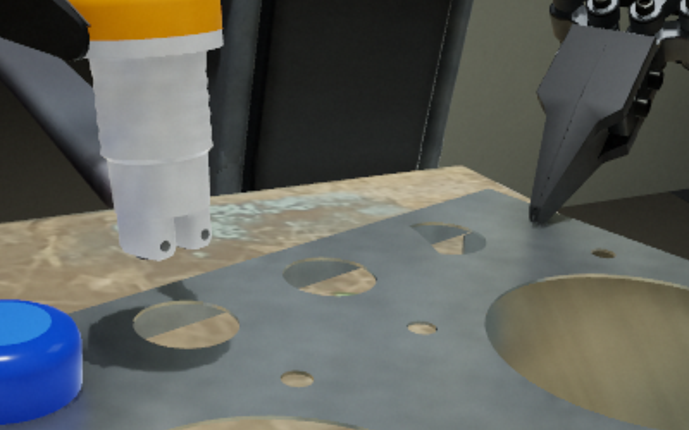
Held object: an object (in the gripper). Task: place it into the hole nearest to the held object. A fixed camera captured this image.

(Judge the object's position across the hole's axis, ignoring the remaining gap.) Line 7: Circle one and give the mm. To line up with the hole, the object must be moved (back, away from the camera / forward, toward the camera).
Back, away from the camera, 10.4 mm

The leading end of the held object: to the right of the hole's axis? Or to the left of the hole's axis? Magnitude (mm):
left, 4.1 mm

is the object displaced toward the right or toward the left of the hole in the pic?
toward the left

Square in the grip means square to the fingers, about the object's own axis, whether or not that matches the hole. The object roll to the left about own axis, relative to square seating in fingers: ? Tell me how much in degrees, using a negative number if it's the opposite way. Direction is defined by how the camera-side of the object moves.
3

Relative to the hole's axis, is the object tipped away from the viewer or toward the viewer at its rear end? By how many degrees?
away, 7°

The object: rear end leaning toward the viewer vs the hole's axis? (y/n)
no
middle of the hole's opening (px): [186, 323]
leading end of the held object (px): [167, 251]
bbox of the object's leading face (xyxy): [118, 238, 215, 266]
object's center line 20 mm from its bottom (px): [156, 147]
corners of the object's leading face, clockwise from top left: [118, 255], [177, 238], [215, 247], [155, 266]
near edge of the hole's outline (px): [186, 348]
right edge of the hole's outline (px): [240, 324]
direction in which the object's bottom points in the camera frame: [0.05, 0.96, 0.28]
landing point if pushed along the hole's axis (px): [165, 347]
